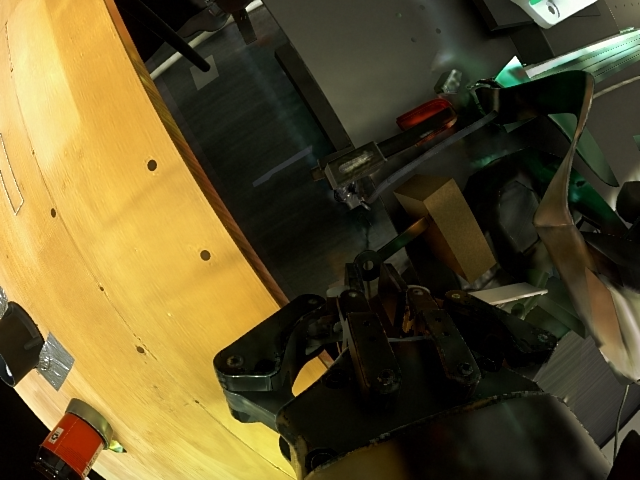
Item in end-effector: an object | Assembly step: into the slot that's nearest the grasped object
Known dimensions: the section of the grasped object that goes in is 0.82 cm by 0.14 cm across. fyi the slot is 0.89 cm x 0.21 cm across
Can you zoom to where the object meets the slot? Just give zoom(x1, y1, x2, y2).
zoom(370, 180, 470, 280)
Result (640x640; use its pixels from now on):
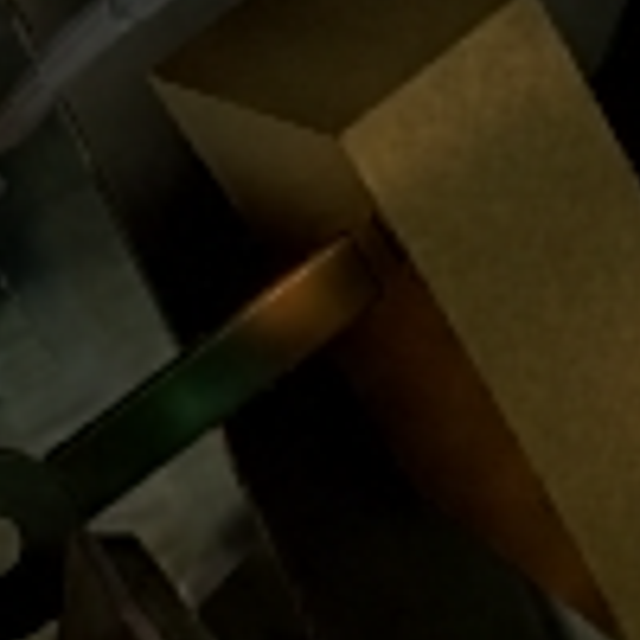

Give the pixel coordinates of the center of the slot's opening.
[388, 241]

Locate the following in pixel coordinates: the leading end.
[368, 261]

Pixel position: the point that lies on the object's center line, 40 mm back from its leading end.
[36, 517]

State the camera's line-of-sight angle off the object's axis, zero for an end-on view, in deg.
78°

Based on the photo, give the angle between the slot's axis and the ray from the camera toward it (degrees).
77°

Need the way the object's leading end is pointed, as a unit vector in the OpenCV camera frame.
[0.79, -0.60, -0.14]

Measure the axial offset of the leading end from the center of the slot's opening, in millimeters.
1.9 mm

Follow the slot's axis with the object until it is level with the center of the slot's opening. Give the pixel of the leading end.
[383, 249]

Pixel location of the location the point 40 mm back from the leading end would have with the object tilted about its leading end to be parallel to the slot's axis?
[34, 514]
